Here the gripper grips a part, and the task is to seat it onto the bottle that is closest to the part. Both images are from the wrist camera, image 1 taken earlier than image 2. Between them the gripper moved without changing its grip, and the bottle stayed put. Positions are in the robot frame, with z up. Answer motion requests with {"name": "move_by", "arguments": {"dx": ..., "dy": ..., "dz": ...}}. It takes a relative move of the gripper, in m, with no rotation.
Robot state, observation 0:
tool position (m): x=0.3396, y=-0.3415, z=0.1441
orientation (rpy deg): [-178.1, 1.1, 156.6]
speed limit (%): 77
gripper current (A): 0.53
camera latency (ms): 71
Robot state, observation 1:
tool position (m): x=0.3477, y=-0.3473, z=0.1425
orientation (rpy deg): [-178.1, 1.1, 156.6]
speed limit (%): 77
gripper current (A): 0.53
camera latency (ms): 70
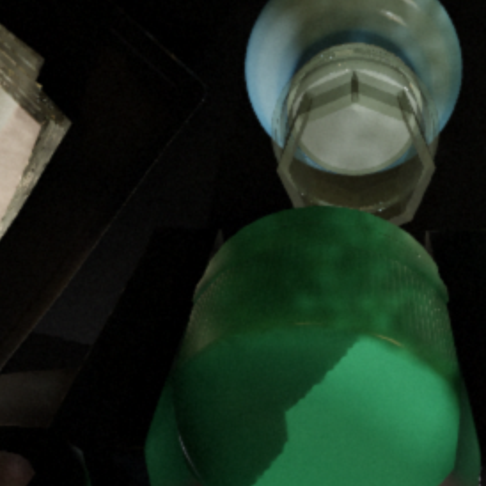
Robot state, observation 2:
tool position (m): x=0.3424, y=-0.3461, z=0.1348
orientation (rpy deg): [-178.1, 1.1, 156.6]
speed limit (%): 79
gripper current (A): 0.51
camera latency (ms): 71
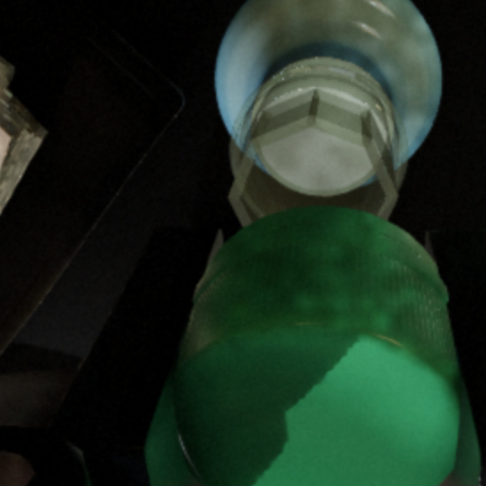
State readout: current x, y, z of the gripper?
x=0.3424, y=-0.3461, z=0.1348

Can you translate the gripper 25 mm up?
{"name": "move_by", "arguments": {"dx": 0.0000, "dy": 0.0000, "dz": 0.0250}}
